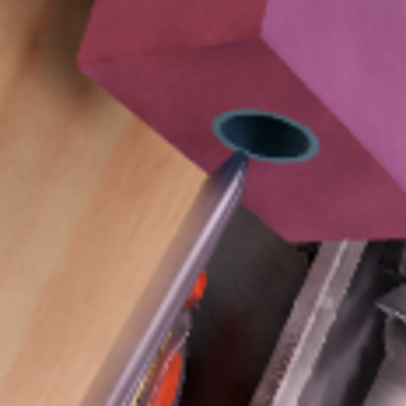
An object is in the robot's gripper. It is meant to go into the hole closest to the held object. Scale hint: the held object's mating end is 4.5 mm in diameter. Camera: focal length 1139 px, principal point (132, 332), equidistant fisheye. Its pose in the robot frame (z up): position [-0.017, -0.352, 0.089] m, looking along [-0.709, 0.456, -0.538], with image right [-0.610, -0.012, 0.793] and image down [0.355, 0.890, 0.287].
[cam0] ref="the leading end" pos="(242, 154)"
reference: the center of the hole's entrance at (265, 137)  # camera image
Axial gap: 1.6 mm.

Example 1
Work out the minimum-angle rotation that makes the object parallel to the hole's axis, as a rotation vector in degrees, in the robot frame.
[8, -10, 8]
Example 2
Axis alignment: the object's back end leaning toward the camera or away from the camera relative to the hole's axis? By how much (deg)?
Toward, 1°
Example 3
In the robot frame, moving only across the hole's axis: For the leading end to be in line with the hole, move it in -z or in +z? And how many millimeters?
+z, 2.7 mm
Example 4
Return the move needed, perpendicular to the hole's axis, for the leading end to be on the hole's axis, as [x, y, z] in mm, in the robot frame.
[0.4, -1.2, 2.7]
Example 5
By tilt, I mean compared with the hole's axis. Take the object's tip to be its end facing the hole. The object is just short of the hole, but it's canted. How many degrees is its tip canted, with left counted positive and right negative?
-15°
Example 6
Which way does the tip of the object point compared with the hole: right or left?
Right
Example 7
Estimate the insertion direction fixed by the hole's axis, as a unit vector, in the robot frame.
[-0.67, -0.71, -0.22]
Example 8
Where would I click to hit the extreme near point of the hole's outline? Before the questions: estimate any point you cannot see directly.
(270, 116)
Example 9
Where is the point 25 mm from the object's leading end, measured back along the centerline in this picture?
(129, 352)
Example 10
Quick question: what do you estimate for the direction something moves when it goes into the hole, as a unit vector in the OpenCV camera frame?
[0.24, -0.93, 0.27]
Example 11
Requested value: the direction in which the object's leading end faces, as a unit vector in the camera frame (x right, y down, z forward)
[0.48, -0.84, 0.27]
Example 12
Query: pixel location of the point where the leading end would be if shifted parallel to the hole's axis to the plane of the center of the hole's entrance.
(245, 142)
